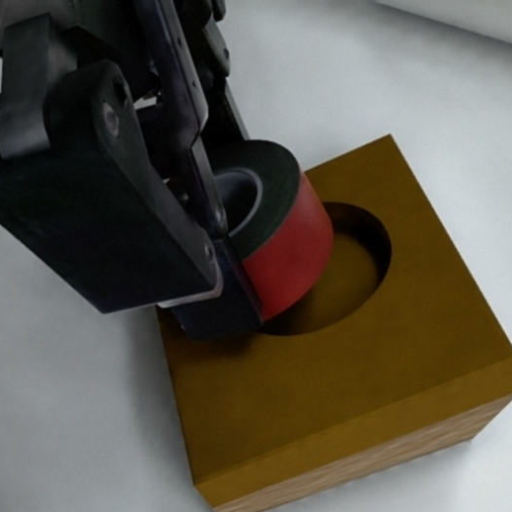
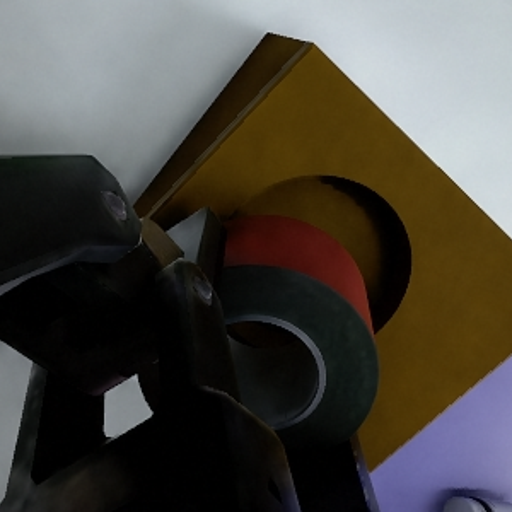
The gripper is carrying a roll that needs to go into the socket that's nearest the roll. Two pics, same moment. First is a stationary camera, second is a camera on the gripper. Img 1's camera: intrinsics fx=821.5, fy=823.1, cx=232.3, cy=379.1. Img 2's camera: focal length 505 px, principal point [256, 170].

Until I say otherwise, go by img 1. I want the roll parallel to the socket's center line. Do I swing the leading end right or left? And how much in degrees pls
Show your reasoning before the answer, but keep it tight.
Leading end at [253, 260]
10 mm back along its center line: [239, 240]
If it were straight, that would be at [243, 238]
The difference has a component of 3.8 px left
At about 3.38 px/mm, that's 3.8 / 3.38 = 1.1 mm
Its rear end leans asin(1.1 / 10) = 6° that way, so its leading end points right
Answer: Left, 6°
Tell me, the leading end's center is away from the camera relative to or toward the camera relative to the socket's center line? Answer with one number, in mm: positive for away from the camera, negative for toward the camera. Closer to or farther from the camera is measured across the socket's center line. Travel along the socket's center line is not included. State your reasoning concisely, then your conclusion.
Img 1: leading end at [253, 260], socket at [303, 265]
Img 2: leading end at [264, 305], socket at [311, 271]
Let g be the gap along the axis, d the offset away from img 1's camera, and s the offset to the right in img 1
s ≈ -13.3 mm
In img 1 it looks 7.4 mm out along the axis: 0.7 g + 0.71 d + 0.03 s = 7.4
In img 2 it looks 5.5 mm out along the axis: 0.45 g - 0.73 d - 0.52 s = 5.5
Solving: g = 5.6 mm, d = 5.4 mm
Answer: 5.4
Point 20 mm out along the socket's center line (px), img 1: [284, 220]
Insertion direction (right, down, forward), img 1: [0.34, 0.54, 0.77]
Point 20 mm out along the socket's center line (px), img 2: [321, 311]
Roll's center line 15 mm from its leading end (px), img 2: [259, 343]
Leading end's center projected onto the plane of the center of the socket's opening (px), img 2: [263, 294]
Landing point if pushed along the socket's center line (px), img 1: [259, 272]
